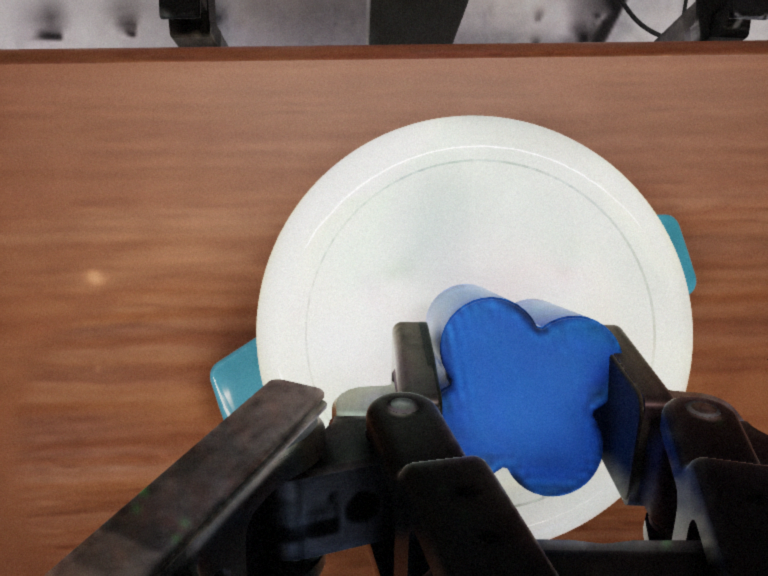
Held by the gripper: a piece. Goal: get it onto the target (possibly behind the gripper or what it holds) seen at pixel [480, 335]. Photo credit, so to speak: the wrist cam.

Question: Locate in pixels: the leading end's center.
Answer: (490, 363)
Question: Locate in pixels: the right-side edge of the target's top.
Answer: (685, 335)
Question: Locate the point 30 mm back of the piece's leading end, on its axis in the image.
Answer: (513, 387)
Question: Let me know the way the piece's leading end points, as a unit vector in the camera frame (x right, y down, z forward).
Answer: [-0.02, -0.07, 1.00]
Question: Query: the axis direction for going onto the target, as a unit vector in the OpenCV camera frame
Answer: [-0.04, 0.01, 1.00]
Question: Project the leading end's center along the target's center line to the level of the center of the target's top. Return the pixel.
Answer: (483, 360)
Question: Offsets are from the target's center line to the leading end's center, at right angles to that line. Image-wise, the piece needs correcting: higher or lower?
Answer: Higher
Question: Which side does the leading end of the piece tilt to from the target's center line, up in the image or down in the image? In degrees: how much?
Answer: up, 4.3 degrees
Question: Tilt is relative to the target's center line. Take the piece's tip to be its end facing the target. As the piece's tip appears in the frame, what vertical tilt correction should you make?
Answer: Tip tilted down
